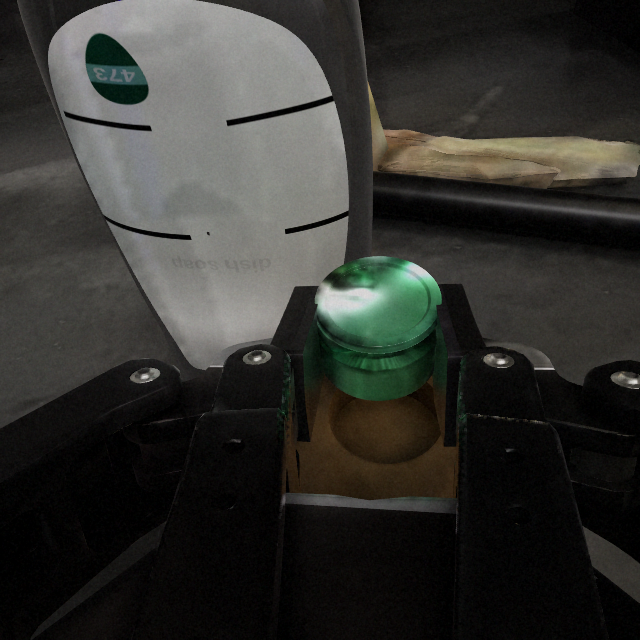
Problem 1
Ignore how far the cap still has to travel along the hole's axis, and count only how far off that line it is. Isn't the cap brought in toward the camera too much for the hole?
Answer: No
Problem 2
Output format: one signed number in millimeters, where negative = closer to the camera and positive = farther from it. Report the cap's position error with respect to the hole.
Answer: 2
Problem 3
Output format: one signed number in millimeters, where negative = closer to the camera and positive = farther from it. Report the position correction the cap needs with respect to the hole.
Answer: -2
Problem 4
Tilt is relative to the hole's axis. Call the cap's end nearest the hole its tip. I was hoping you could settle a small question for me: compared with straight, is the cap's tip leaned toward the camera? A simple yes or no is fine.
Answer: No
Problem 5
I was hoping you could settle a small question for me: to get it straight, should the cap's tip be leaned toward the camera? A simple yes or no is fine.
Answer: Yes
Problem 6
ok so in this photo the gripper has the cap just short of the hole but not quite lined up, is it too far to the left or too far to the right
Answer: too far to the left
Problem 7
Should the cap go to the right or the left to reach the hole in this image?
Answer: The right
